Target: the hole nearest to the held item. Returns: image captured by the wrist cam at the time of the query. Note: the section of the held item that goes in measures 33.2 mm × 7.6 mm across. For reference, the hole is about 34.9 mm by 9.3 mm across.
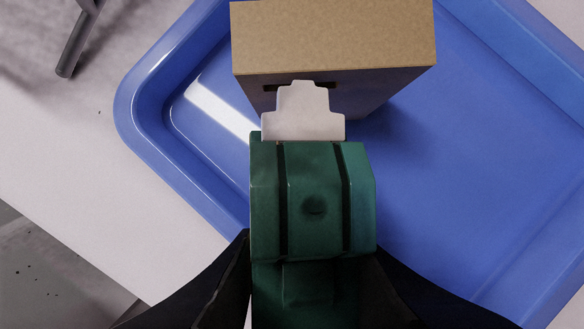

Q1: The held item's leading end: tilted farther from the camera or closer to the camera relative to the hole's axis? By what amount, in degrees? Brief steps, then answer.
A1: If it were straight, the held item would be seen about 70° from end-on
It's seen about 69° from end-on
Its rear end leans 70 - 69 = 1° closer to the camera, so its leading end points farther from the camera
Answer: farther, 1°

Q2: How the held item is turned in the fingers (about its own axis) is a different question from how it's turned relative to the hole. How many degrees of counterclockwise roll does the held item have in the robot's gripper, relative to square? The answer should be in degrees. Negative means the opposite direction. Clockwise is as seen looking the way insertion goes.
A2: -8

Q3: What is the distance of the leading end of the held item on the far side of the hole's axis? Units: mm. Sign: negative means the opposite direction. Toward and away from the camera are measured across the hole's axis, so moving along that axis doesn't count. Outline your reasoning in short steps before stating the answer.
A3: Leading end at (301, 82), hole at (300, 86)
Gap along the axis ≈ 3.4 mm
Pushed straight in, it lands at (301, 74)
Its miss has a component of 12.0 px closer to the camera
Scale that way ≈ 0.84 px/mm
Offset = 12.0 / 0.84 = 14.3 mm
Answer: -14.3

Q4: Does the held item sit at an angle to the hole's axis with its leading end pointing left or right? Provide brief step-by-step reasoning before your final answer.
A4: Leading end at (301, 82)
50 mm back along its center line: (304, 207)
If it were straight, that would be at (308, 206)
The difference has a component of 3.7 px left
At about 2.52 px/mm, that's 3.7 / 2.52 = 1.5 mm
Its rear end leans asin(1.5 / 50) = 2° that way, so its leading end points right
Answer: right

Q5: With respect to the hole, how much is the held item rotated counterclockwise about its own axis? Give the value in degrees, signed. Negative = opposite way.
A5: -8
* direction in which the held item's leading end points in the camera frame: [-0.02, -1.00, 0.04]
